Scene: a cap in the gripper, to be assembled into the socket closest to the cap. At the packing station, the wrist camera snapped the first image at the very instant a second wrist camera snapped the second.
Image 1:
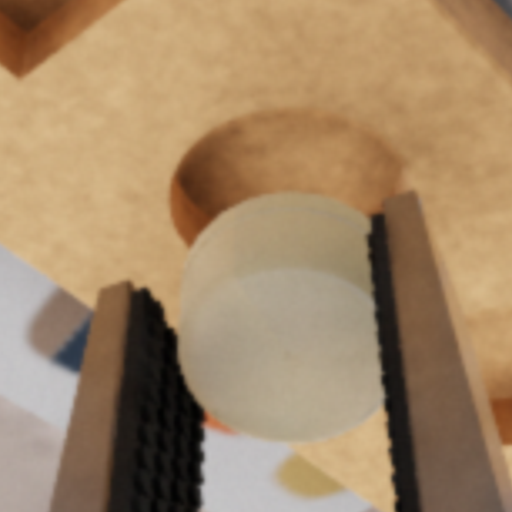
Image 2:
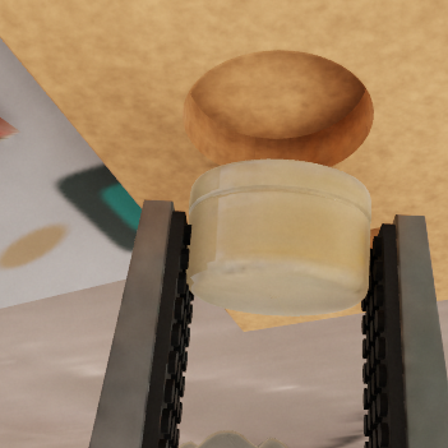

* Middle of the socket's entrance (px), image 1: (290, 201)
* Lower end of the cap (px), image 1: (292, 286)
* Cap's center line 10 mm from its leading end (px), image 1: (291, 327)
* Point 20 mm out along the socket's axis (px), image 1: (294, 302)
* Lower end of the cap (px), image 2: (280, 195)
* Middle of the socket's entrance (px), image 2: (277, 120)
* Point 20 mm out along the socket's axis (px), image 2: (279, 210)
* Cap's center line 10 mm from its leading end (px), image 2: (277, 252)
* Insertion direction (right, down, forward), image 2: [0.00, -0.75, 0.66]
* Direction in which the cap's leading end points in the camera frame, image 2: [0.05, -0.88, 0.47]
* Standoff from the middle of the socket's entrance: 16.9 mm
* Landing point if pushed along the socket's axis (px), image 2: (279, 120)
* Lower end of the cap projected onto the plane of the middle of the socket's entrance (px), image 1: (289, 202)
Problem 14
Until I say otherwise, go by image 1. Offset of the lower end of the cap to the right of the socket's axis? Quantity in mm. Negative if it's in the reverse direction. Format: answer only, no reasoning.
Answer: -0.2
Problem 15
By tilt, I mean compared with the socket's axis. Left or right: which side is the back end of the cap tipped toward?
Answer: Left
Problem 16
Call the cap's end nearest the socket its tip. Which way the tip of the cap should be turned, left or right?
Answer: It should be turned to the left.
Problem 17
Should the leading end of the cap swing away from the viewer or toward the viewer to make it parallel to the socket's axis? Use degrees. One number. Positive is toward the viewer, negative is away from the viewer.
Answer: 14.0
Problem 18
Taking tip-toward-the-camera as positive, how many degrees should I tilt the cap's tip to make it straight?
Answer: 14.0 degrees
